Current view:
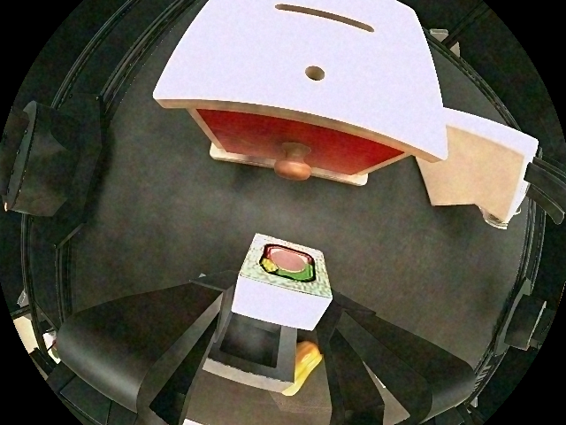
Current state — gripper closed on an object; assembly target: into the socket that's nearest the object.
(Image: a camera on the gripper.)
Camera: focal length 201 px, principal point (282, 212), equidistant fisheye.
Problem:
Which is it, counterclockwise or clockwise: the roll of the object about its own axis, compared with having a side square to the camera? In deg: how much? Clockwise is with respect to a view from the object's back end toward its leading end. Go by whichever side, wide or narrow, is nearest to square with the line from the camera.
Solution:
counterclockwise, 9°

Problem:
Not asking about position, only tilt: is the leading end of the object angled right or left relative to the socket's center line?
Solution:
right

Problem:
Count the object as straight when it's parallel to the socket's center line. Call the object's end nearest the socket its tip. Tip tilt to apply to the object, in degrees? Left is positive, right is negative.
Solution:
+6°

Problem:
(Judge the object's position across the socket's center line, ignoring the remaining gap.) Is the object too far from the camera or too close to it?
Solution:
Too close to the camera, by 9.5 mm.

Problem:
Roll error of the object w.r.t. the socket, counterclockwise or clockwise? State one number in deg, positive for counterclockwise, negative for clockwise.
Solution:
1

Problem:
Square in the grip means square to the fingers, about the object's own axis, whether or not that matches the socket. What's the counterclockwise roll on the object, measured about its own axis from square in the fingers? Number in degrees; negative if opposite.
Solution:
-2

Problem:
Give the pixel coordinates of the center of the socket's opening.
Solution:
(253, 337)

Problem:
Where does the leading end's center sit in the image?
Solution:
(276, 295)

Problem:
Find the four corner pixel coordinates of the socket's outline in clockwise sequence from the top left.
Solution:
(234, 308), (281, 325), (276, 368), (218, 350)

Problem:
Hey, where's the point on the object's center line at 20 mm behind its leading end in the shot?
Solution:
(287, 264)

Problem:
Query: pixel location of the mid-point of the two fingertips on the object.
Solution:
(278, 283)

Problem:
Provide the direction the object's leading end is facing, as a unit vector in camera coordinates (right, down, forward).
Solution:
[-0.28, 0.90, 0.33]

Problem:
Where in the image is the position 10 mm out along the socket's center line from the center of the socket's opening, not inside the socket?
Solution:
(257, 330)

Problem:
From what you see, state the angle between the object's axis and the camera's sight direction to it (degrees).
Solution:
48°

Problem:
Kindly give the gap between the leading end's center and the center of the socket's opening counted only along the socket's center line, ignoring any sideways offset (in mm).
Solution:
56.3 mm

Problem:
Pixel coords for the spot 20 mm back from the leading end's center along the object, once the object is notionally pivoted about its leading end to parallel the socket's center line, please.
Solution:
(292, 265)

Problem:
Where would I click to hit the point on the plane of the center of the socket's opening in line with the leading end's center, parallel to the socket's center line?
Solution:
(245, 345)
